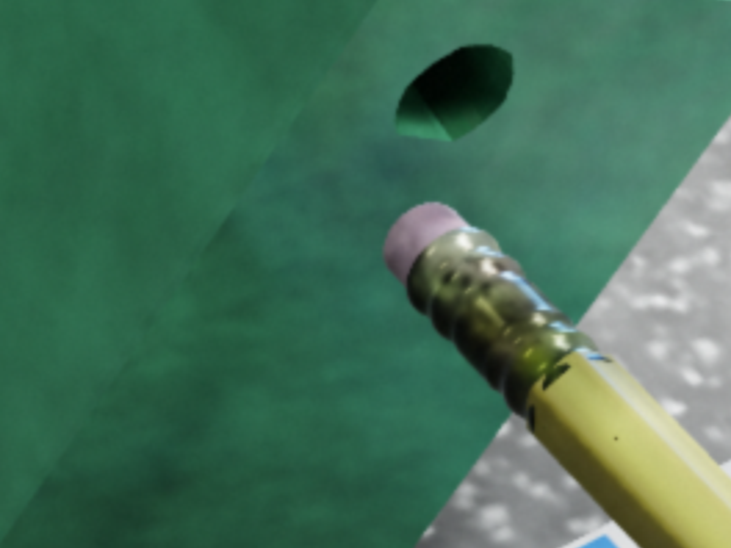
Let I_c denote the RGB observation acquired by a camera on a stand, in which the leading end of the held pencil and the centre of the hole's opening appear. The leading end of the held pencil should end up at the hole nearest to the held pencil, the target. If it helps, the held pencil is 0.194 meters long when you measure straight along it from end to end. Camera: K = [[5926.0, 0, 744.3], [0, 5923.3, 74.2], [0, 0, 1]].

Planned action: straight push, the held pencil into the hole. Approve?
No. Swing the held pencil's back end 7 degrees left and 7 degrees to the far side, pivoting on its leading end. Shift the held pencil 7.9 mm right and 0.9 mm to the near side. Then slide it straight in.
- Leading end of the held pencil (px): (415, 234)
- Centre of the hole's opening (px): (454, 96)
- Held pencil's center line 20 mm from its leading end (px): (569, 395)
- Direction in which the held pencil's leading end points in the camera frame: [-0.56, -0.53, 0.64]
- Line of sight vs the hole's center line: 55 degrees

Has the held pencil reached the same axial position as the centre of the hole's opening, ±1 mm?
No
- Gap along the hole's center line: 7.2 mm
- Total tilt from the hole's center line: 10 degrees
